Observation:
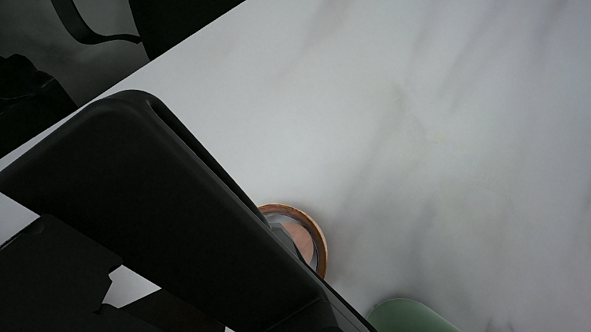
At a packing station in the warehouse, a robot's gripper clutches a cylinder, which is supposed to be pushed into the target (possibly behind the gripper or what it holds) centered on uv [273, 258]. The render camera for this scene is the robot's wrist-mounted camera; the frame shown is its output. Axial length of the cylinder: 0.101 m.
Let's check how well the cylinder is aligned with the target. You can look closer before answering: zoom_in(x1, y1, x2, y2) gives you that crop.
zoom_in(180, 110, 400, 330)
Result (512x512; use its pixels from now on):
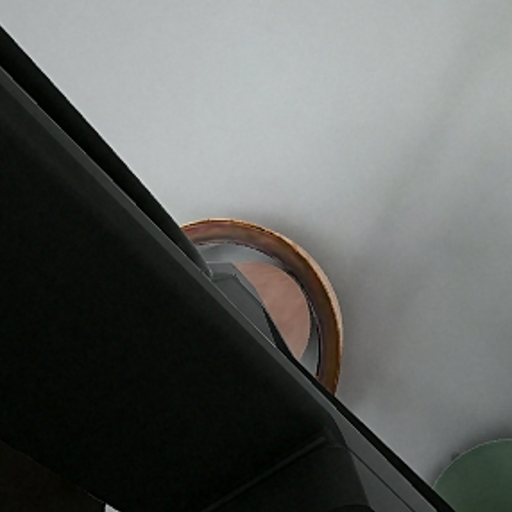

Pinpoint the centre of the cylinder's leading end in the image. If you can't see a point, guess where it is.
[253, 320]

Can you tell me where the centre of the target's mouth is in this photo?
[218, 346]

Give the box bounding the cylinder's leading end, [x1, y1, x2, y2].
[198, 261, 310, 382]

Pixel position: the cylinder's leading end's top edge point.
[253, 261]

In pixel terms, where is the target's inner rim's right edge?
[321, 348]

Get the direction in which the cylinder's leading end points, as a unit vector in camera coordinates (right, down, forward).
[0.22, 0.18, 0.96]

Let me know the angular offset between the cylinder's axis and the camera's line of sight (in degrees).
16 degrees

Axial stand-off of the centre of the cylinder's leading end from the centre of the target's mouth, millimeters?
Can't tell exactly from nearly end-on: roughly 0 to 9 mm. A side view would settle it.

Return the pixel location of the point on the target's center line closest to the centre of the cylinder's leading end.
[215, 348]

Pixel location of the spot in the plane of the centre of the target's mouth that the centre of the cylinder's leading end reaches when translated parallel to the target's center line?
[255, 318]

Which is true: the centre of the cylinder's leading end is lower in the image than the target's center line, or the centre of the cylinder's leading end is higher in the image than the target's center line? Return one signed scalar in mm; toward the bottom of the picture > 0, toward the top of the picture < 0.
-10

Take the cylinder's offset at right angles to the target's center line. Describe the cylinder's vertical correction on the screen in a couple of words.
Move it down

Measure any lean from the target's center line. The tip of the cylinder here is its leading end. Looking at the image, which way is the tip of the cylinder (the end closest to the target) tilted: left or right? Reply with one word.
right

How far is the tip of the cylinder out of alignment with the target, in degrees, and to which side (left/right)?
7 degrees, right

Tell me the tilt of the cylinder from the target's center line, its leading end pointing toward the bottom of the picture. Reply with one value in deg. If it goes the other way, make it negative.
-1
